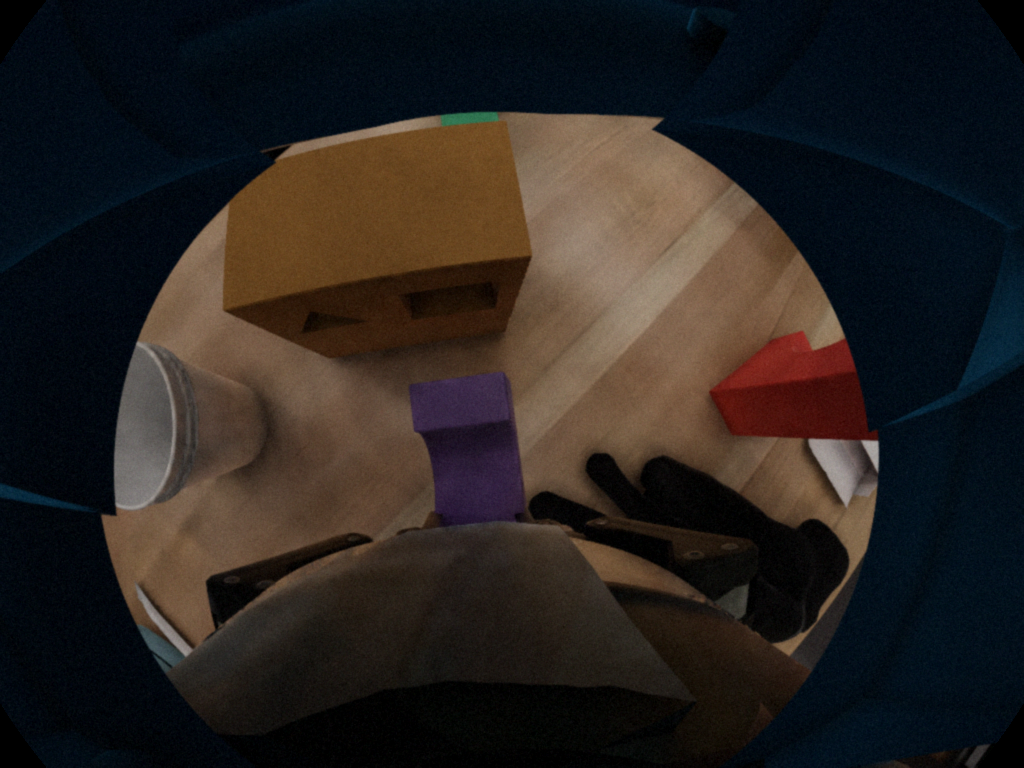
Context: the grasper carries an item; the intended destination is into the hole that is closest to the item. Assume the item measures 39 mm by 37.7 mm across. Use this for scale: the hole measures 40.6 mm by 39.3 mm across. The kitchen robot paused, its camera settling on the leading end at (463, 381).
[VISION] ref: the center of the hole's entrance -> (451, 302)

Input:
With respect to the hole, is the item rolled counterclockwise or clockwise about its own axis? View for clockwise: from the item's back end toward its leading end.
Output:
counterclockwise

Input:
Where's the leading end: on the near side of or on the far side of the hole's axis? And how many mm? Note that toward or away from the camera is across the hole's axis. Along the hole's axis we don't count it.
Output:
far side, 6 mm

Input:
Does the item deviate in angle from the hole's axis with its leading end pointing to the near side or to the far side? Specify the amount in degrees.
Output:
0 deg

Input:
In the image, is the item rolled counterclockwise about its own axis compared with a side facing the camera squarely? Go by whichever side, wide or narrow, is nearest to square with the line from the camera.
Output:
yes

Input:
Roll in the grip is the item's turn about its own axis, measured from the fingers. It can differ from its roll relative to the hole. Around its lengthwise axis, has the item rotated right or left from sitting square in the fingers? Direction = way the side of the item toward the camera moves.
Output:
left
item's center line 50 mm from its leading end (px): (479, 498)
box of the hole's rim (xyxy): [397, 280, 501, 320]
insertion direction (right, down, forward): [-0.15, -0.99, 0.07]
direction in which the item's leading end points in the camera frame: [-0.13, -0.99, 0.08]
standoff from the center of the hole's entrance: 33 mm
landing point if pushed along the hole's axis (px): (453, 305)
